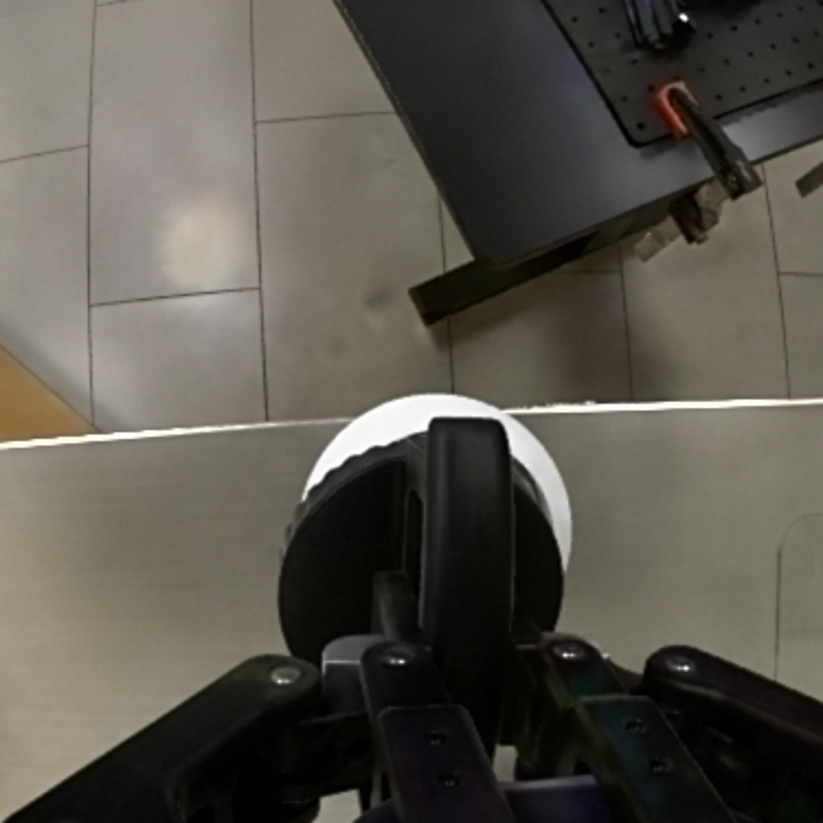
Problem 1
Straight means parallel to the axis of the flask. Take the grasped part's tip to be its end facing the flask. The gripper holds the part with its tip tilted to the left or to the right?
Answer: The tip is tilted to the left.

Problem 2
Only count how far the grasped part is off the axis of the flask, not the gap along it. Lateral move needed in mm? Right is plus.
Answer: 10 mm

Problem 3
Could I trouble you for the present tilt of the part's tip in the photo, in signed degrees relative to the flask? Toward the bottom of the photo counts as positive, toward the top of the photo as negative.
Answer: -9.2°

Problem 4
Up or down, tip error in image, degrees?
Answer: Up 9.2°

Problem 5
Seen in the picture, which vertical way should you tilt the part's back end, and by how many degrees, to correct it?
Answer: Up, 9.2°

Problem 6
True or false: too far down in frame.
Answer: True
